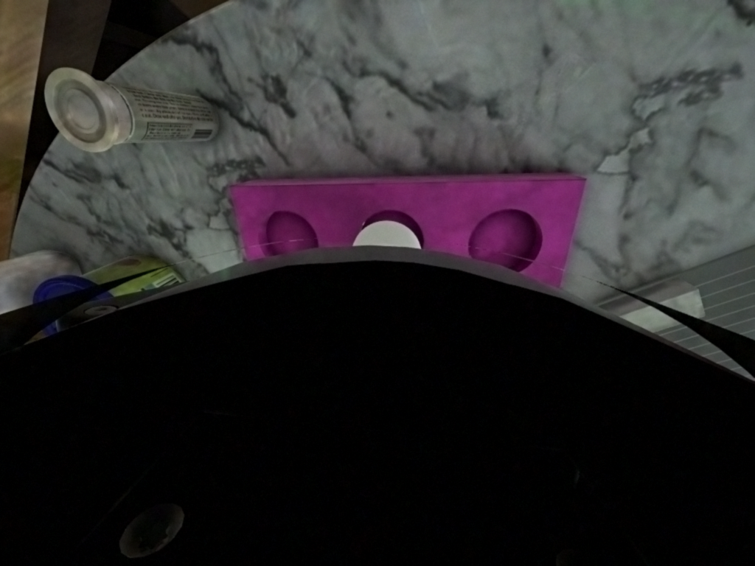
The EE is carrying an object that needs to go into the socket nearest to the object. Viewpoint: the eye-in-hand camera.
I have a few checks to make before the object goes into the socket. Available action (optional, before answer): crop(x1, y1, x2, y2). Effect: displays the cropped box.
crop(320, 190, 450, 320)
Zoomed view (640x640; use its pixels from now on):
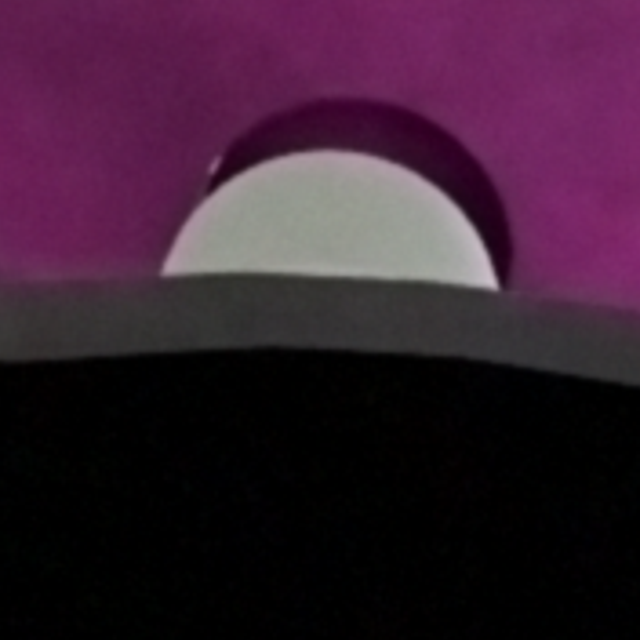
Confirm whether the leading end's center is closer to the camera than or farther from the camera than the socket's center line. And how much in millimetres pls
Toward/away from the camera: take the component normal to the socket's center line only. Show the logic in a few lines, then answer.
Leading end at (327, 317), socket at (347, 262)
Gap along the axis ≈ 17.2 mm
Pushed straight in, it lands at (343, 274)
Its miss has a component of 12.9 px farther from the camera
Scale that way ≈ 6.84 px/mm
Offset = 12.9 / 6.84 = 1.9 mm
So: 1.9 mm farther
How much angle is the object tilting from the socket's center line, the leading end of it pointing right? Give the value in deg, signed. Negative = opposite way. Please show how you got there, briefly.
Leading end at (327, 317)
10 mm back along its center line: (326, 346)
If it were straight, that would be at (317, 346)
The difference has a component of 7.9 px right
At about 8.13 px/mm, that's 7.9 / 8.13 = 1.0 mm
Its back end leans asin(1.0 / 10) = 6° that way, so its leading end points left
So: -6
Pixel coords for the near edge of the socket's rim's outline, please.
(401, 106)
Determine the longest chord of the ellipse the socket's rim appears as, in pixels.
327
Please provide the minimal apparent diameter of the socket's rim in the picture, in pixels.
311
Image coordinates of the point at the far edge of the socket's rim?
(297, 402)
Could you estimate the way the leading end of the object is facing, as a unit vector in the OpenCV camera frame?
[0.05, -0.44, 0.90]
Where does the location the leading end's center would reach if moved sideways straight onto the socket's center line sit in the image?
(332, 304)
